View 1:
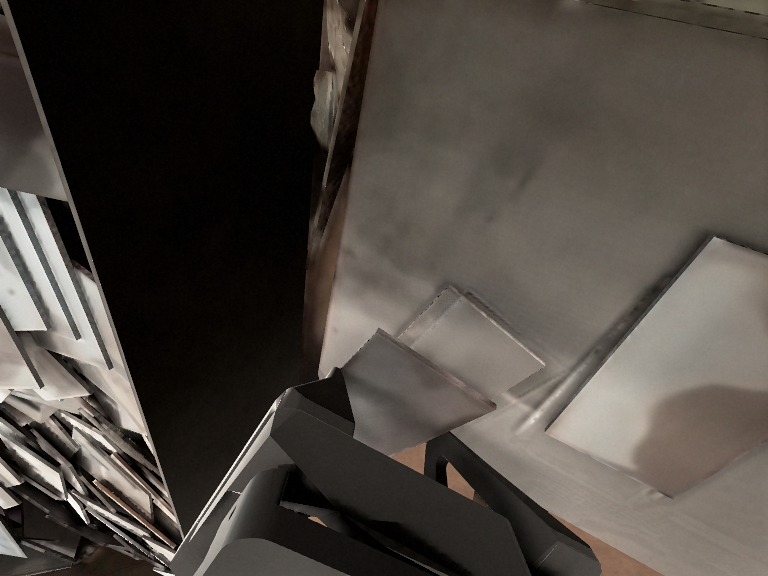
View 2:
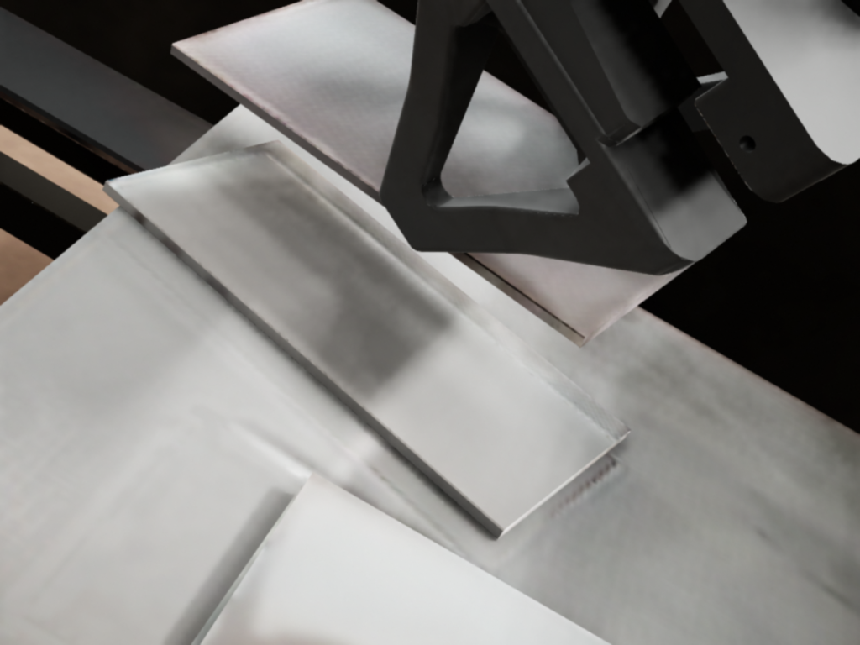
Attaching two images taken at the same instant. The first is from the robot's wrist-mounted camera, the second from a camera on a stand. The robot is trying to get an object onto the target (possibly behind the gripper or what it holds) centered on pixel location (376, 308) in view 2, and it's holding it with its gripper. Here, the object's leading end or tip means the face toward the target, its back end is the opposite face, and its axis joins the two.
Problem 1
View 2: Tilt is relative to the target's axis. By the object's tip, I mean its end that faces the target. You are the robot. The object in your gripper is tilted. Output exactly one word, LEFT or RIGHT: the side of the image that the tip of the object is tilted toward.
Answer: RIGHT

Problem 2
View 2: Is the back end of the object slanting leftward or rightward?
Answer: It slants leftward.

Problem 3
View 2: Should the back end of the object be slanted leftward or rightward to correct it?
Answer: It should be slanted rightward.

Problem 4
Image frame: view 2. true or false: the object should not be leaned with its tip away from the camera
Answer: true

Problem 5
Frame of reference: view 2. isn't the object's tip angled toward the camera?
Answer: no

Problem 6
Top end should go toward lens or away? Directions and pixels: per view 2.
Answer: away

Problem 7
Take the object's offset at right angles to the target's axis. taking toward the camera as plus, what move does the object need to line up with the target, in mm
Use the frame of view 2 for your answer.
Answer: +18.8 mm

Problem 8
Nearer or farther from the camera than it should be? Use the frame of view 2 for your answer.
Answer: farther

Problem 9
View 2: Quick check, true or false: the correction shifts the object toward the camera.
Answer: True

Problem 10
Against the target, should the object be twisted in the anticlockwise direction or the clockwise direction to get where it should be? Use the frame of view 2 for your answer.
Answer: anticlockwise

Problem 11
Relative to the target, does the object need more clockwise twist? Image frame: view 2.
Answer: No.
